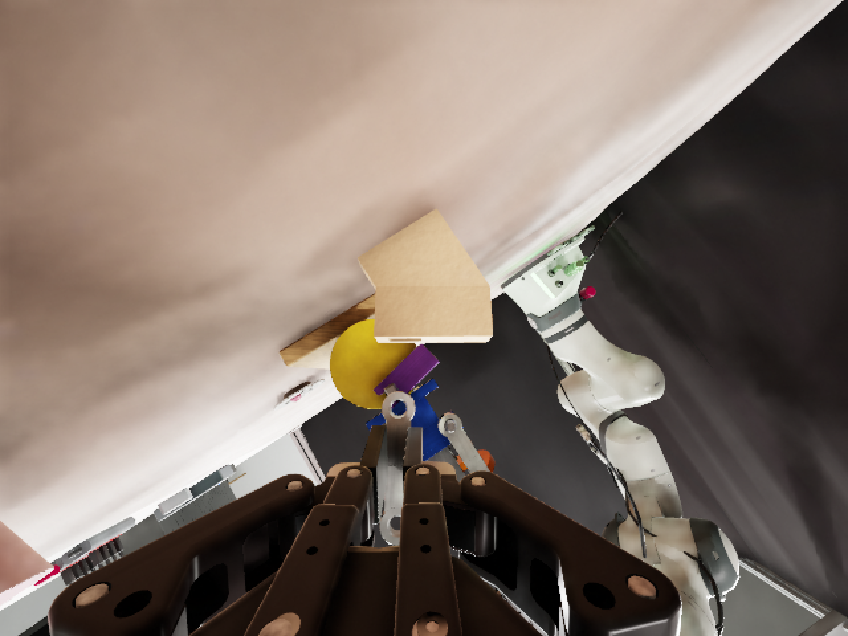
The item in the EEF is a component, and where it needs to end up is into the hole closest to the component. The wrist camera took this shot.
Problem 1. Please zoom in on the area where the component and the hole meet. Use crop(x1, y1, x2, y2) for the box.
crop(270, 290, 560, 580)
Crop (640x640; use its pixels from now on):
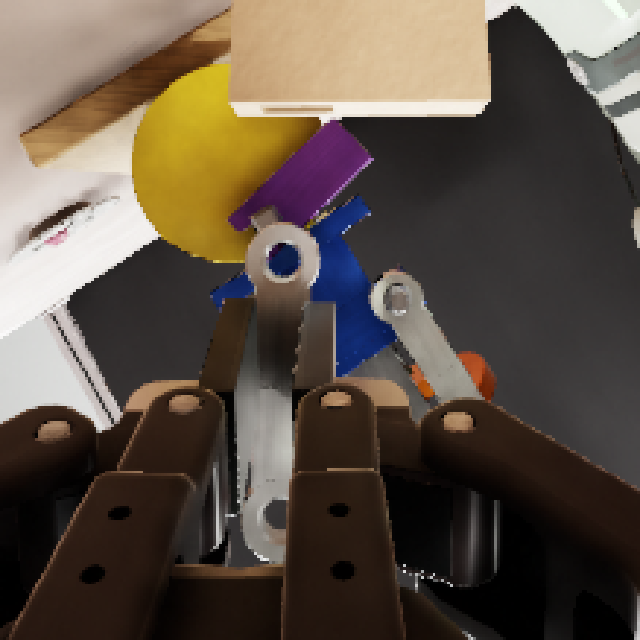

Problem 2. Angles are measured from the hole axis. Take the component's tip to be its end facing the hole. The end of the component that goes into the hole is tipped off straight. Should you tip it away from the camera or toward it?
away

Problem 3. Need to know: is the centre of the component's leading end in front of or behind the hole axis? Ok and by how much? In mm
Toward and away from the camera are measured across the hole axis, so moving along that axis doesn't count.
Can't tell exactly from this view: somewhere between 11.0 mm in front and 2.0 mm behind. A closer look or another angle would help.

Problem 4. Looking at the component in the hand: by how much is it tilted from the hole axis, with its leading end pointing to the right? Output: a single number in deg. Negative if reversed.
0

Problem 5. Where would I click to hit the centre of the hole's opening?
[297, 109]

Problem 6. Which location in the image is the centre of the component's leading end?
[283, 222]

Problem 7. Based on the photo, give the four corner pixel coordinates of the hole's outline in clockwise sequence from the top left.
[259, 106], [333, 106], [334, 112], [263, 113]

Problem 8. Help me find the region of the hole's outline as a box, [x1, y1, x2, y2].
[259, 106, 334, 113]

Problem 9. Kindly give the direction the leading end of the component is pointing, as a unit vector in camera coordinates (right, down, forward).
[0.00, -0.98, 0.18]

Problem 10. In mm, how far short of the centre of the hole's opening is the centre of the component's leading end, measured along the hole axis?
26.7 mm

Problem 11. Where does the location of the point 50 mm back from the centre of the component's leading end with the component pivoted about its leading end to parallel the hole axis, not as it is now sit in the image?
[279, 473]

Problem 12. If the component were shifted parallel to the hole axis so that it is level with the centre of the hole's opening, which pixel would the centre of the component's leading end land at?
[285, 105]

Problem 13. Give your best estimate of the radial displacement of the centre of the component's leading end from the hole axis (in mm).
5.0 mm
